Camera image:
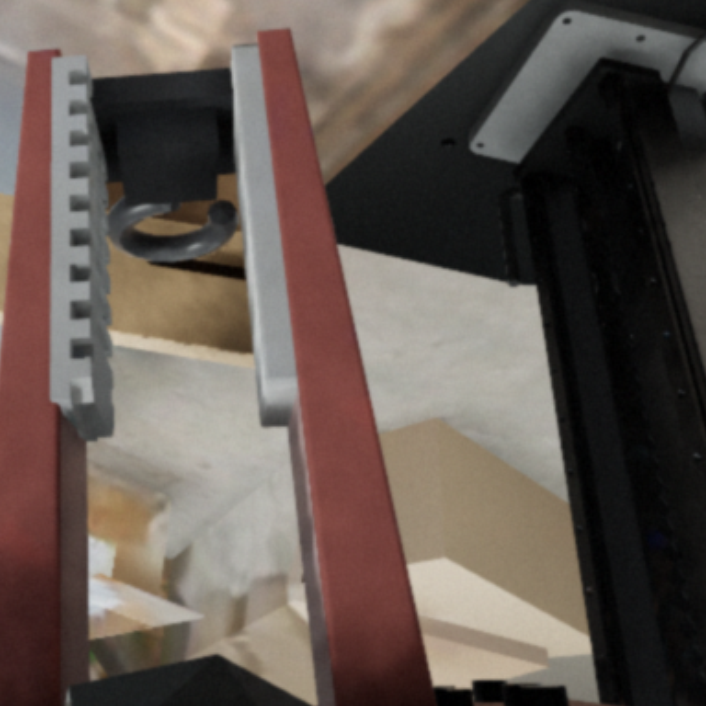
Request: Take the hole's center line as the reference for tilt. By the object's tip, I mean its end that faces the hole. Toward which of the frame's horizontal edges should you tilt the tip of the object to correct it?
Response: Toward the top edge
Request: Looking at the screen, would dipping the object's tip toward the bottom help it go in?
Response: No
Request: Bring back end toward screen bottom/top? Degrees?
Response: Toward screen bottom, 18°
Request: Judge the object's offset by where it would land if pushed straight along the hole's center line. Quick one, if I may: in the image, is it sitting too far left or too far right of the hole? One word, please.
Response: left
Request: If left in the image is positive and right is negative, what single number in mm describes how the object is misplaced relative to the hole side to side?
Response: +5.1 mm
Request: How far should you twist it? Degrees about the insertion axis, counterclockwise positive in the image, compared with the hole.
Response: -13
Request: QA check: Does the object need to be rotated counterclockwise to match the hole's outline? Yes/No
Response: No
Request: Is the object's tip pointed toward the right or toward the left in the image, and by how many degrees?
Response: Toward the right, 2°
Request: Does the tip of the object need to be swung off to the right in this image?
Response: No.
